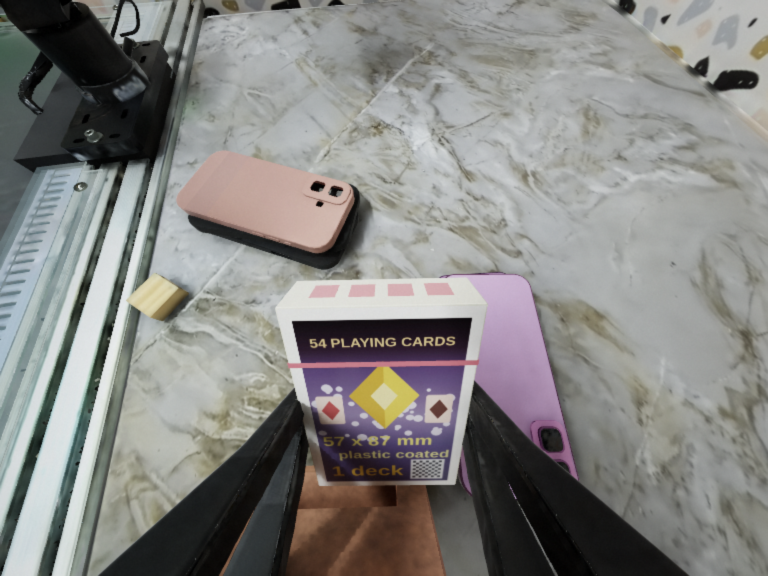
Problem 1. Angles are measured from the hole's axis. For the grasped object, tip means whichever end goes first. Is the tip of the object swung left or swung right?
It's swung right.

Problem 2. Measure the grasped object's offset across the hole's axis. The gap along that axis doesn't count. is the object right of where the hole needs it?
yes

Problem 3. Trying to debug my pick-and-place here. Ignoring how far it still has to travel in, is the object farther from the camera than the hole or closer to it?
Closer

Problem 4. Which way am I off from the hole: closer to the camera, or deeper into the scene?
Closer to the camera.

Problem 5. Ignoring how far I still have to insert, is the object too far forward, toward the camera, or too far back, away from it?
It's too far forward.

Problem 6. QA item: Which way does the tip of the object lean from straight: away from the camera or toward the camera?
The tip leans 30° away from the camera.
